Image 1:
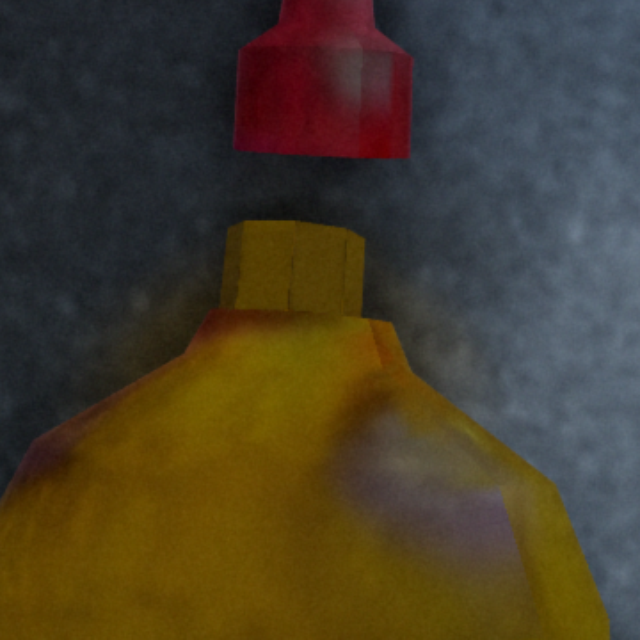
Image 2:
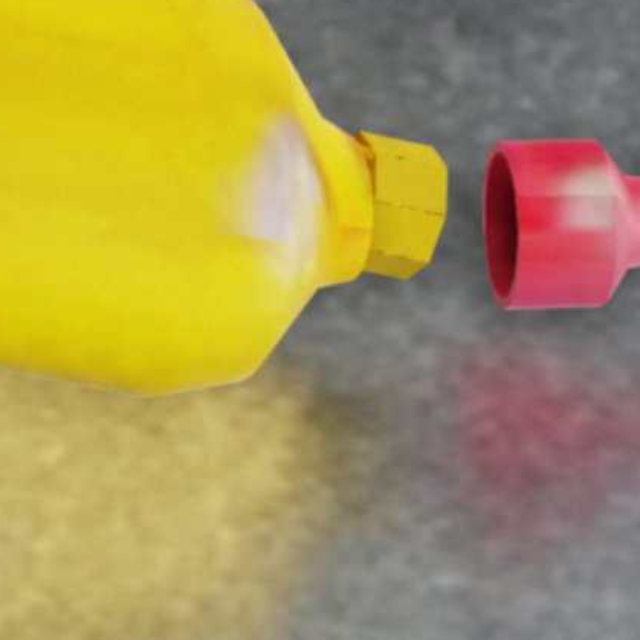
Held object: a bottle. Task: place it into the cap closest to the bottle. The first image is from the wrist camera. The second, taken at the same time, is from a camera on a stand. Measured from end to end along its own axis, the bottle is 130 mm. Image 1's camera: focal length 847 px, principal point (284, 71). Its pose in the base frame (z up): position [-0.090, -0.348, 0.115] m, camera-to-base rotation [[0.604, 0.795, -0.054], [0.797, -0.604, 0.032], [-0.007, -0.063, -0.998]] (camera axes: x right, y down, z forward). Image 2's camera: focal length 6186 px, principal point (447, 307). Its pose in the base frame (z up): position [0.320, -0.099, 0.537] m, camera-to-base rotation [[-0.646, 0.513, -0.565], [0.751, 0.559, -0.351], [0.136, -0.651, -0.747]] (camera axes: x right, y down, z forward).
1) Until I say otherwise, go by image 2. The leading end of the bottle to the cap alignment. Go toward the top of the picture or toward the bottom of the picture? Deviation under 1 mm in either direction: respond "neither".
down

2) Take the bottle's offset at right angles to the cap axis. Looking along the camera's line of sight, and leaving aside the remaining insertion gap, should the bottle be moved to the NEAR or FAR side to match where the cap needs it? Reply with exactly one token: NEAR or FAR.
NEAR

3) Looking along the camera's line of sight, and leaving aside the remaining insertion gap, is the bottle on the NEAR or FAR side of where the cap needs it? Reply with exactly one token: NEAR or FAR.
FAR

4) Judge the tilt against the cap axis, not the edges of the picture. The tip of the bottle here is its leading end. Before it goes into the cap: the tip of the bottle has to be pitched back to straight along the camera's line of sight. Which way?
Toward the lens

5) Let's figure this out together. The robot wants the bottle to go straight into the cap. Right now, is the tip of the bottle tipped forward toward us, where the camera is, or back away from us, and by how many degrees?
Back away from us, 13 degrees.

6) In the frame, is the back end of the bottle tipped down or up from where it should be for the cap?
up

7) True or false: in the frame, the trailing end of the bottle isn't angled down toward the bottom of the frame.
True
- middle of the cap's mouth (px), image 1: (321, 151)
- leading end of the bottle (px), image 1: (296, 233)
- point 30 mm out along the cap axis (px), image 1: (303, 423)
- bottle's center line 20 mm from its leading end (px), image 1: (281, 426)
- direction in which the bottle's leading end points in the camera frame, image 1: [0.08, -0.93, 0.35]
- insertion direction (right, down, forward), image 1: [0.07, -1.00, 0.05]
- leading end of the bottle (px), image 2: (419, 213)
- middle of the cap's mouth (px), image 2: (502, 225)
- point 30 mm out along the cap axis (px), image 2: (241, 231)
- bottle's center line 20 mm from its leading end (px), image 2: (258, 179)
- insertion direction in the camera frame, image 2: [0.98, -0.03, 0.19]
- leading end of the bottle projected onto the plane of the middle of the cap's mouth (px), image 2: (499, 211)
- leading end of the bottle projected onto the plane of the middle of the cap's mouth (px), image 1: (301, 150)

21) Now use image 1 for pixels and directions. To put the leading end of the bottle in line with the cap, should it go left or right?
right

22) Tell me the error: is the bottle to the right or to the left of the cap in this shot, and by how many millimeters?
To the left, 2.2 millimeters
